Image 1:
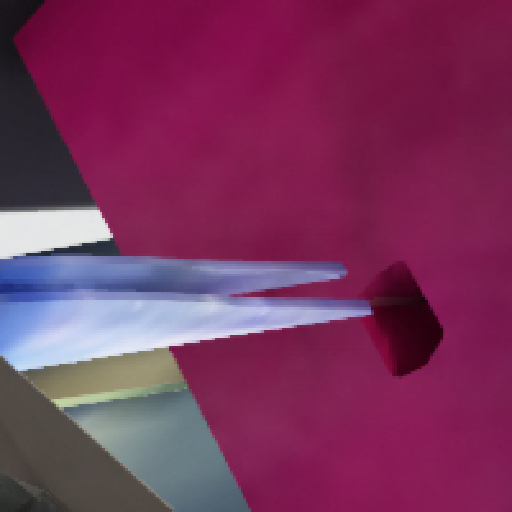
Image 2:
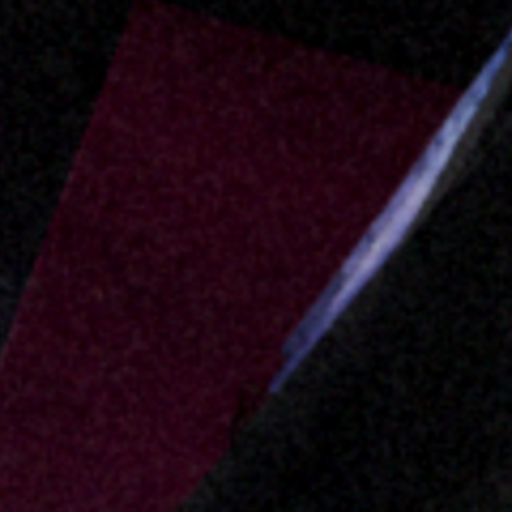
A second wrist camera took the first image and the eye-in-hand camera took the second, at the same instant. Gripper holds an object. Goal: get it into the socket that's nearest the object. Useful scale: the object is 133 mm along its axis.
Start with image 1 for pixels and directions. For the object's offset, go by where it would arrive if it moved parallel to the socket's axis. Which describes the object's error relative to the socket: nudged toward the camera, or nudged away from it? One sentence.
It's nudged away from the camera.
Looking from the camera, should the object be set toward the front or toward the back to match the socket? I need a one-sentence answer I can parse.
It should be set toward the front.
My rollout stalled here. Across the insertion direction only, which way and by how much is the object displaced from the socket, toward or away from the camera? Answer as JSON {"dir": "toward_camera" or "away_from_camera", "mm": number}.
{"dir": "away_from_camera", "mm": 2.2}
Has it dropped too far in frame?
No
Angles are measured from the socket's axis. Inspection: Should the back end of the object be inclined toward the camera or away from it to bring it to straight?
The back end should be inclined 17° away from the camera.
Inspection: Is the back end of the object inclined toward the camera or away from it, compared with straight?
The back end is inclined 17° toward the camera.
